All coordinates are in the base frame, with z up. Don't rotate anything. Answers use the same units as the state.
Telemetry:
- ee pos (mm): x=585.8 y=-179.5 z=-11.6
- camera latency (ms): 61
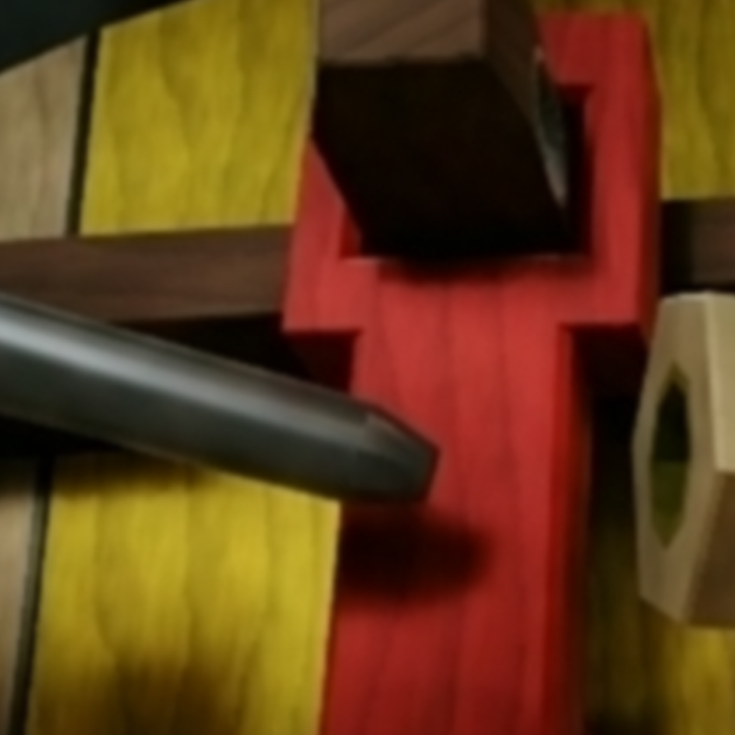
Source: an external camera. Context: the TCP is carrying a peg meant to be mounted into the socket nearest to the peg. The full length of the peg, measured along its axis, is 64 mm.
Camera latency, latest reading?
61 ms
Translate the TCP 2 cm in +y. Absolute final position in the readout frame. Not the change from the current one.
x=585.8 y=-159.5 z=-11.6
